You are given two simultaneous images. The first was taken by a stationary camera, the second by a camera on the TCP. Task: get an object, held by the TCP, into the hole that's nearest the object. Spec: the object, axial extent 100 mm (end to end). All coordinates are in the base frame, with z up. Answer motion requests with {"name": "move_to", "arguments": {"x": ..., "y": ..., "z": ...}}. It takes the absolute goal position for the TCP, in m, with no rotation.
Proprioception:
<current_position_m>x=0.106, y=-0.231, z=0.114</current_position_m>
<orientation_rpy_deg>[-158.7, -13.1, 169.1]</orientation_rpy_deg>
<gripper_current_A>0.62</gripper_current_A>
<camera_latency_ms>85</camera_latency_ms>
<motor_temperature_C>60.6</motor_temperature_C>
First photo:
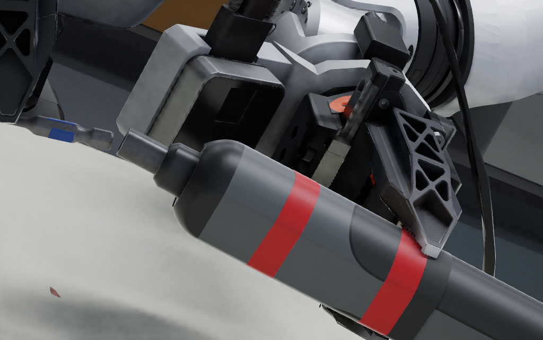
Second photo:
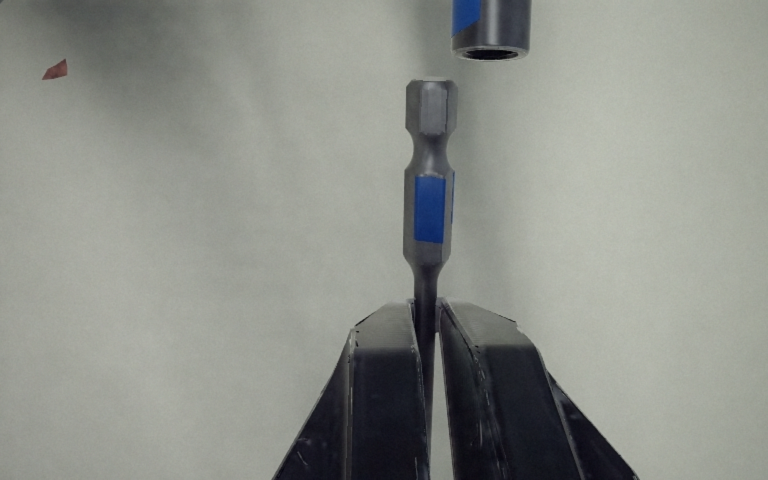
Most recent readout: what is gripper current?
0.62 A
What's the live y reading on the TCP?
-0.231
